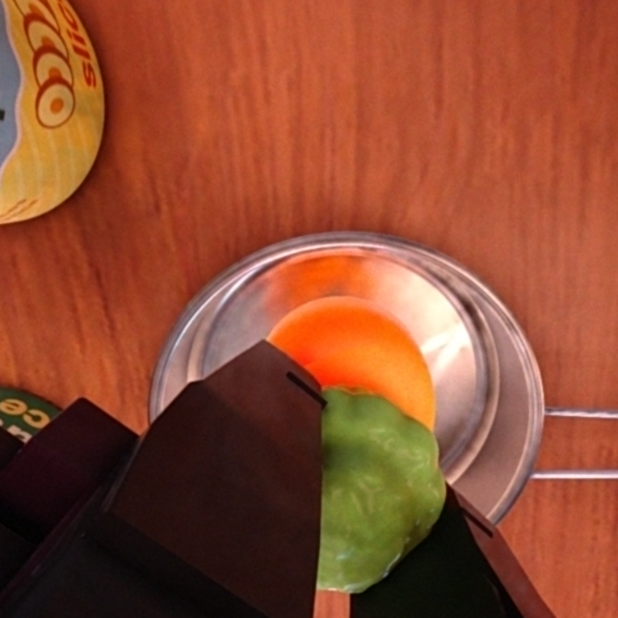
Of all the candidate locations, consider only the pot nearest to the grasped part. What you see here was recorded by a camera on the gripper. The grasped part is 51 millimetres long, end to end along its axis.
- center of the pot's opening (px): (347, 435)
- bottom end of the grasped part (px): (340, 376)
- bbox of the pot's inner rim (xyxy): [158, 246, 534, 582]
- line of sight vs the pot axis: 31°
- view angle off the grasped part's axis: 23°
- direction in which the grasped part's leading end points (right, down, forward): [0.00, -0.31, 0.95]
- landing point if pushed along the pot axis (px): (340, 371)
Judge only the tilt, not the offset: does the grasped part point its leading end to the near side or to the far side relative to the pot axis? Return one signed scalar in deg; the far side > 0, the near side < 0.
1
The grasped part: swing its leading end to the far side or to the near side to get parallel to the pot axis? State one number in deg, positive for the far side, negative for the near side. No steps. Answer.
-1
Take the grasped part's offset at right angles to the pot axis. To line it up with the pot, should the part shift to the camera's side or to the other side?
the other side
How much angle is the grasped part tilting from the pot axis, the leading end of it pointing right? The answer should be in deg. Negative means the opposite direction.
1
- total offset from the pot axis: 17 mm
